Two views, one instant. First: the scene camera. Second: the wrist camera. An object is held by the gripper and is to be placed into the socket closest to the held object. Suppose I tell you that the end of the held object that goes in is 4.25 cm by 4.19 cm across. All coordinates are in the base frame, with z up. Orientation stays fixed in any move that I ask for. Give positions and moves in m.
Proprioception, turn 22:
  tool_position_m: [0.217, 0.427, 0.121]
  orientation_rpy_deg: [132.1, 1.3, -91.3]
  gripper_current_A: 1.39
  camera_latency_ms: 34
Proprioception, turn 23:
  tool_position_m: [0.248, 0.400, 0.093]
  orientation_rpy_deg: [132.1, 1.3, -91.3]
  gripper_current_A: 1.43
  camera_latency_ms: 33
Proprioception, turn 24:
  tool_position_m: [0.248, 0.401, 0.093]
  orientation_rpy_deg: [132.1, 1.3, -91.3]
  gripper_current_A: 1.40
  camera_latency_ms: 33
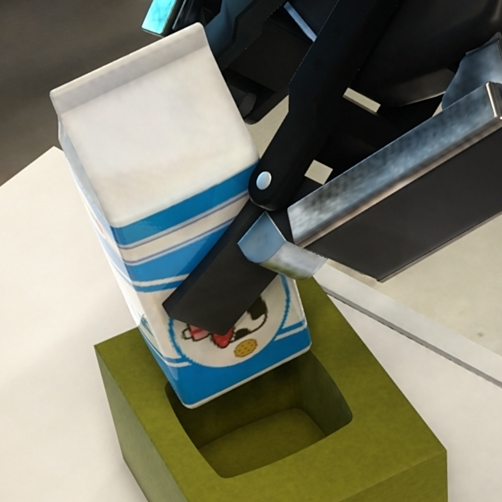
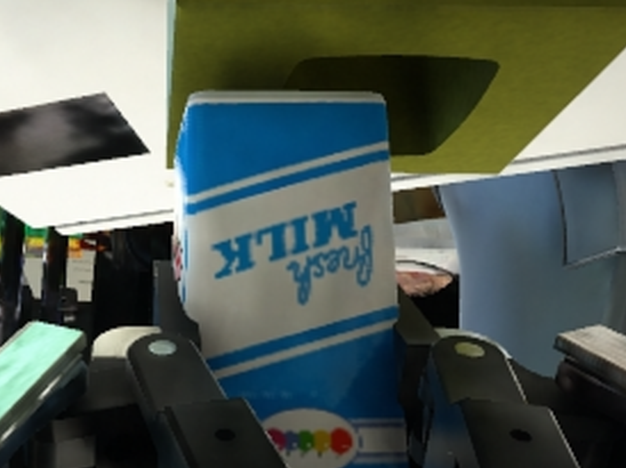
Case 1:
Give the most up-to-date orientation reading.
[132.1, 1.3, -91.3]
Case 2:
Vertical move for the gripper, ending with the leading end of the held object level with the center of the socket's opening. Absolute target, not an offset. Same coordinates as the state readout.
[0.248, 0.401, 0.088]
